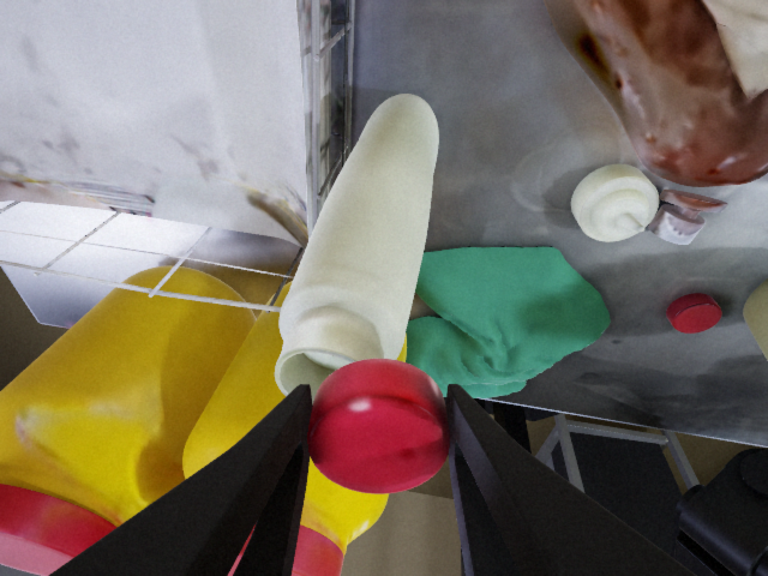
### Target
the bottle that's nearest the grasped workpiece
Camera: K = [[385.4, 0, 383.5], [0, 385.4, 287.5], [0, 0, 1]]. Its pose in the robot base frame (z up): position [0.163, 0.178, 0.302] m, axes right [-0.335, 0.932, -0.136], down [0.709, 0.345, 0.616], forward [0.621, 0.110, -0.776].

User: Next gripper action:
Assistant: Tilt the grasped workpiece's rear end 5.3 degrees left and 12.7 degrees away from the camera, pivoting on its leading end. Move the grasped workpiece 17.9 mm left and 3.8 mm away from the camera. Then guide it straight on.

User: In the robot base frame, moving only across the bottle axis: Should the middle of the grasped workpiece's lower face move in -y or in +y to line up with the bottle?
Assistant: -y

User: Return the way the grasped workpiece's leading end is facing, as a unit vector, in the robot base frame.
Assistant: [0.23, -0.06, -0.97]

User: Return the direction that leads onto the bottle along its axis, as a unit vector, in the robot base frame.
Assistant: [0.00, 0.00, -1.00]

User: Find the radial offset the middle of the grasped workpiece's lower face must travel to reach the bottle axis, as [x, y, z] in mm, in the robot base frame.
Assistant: [6.4, -17.1, 0.0]
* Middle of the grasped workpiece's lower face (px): [379, 410]
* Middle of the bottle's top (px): [324, 384]
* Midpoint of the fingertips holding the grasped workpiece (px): [379, 401]
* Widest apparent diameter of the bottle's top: 106 px
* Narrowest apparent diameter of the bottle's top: 63 px
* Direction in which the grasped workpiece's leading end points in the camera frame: [0.00, -0.45, 0.89]
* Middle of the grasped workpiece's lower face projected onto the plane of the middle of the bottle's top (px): [382, 391]
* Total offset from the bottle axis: 18.3 mm
